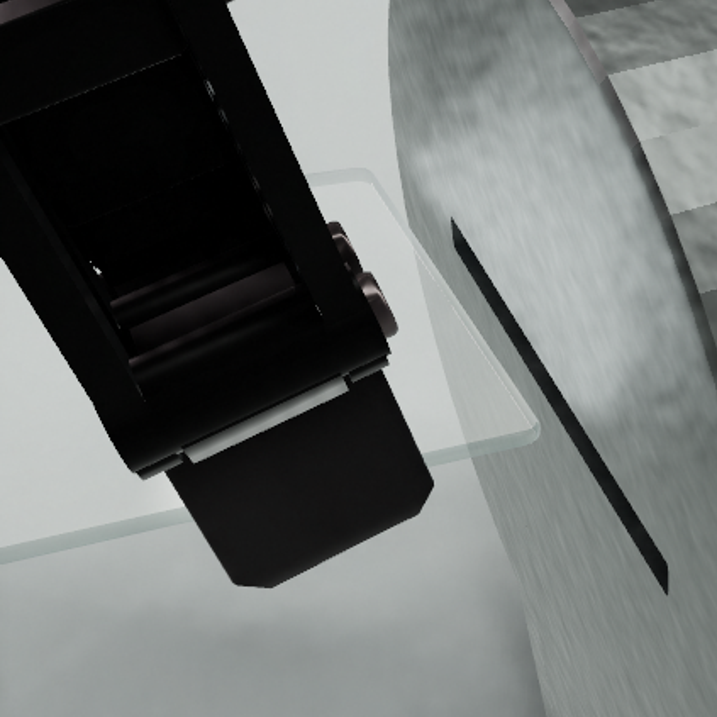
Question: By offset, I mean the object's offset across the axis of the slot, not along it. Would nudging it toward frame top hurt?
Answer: Yes

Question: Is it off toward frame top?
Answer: Yes

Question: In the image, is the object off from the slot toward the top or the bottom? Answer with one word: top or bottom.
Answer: top

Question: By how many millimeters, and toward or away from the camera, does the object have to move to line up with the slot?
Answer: 17.4 mm toward the camera.

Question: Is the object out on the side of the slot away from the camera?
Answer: Yes

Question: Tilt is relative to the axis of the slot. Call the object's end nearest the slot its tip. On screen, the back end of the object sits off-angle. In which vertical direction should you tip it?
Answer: Down

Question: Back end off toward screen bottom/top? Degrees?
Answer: Toward screen top, 5°

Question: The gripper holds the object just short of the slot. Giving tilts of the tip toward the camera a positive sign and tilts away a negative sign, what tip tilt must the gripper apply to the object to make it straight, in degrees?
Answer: +5°

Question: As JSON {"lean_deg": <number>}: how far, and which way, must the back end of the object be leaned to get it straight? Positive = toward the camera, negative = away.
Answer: {"lean_deg": -5}

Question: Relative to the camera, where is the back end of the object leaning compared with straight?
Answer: Toward the camera
